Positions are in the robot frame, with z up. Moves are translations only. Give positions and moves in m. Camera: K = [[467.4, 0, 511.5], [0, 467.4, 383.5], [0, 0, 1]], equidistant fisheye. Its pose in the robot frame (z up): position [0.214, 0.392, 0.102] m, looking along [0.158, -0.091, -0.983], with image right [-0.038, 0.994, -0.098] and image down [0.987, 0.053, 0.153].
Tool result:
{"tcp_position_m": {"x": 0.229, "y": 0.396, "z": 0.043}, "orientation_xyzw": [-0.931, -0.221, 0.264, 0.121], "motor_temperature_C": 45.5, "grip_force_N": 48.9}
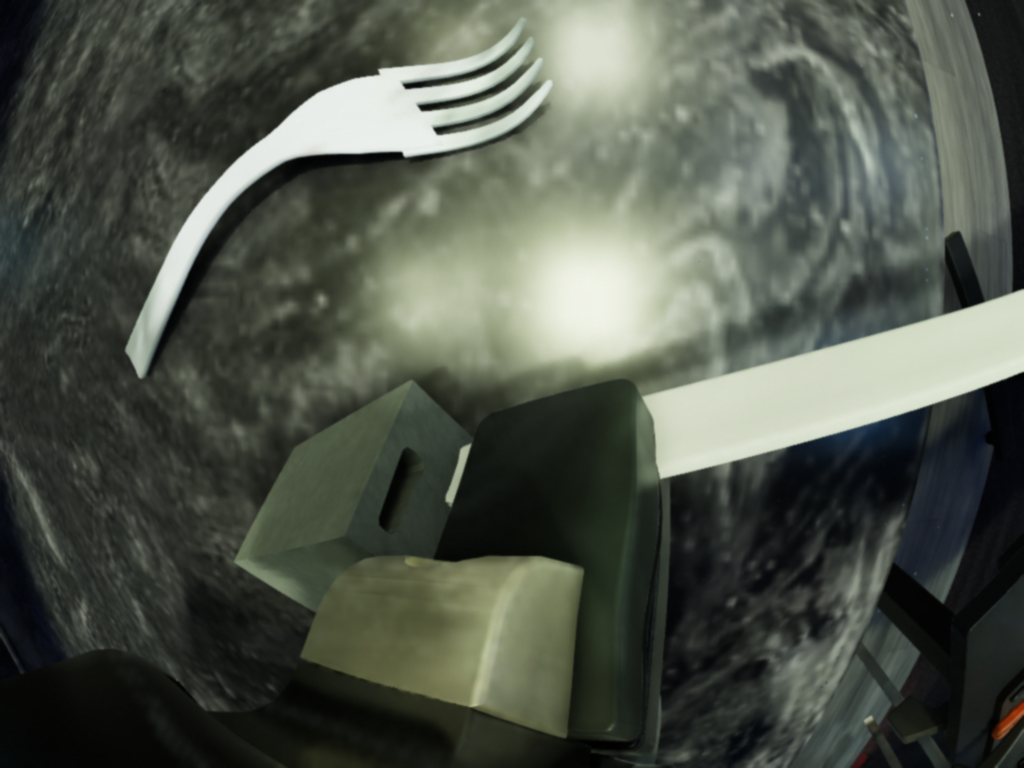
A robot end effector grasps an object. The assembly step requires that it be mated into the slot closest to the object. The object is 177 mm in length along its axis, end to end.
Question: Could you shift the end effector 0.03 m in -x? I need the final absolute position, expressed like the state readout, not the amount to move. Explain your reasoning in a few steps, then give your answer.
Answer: Now at {"x": 0.229, "y": 0.396, "z": 0.043}
Move by {"x": -0.030, "y": 0.000, "z": 0.000}
x: 0.229 - 0.030 = 0.199
y: 0.396 + 0.000 = 0.396
z: 0.043 + 0.000 = 0.043
Final answer: {"x": 0.199, "y": 0.396, "z": 0.043}

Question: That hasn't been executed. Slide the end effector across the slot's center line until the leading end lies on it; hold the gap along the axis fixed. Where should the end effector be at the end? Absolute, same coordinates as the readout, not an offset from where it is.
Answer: {"x": 0.228, "y": 0.393, "z": 0.048}
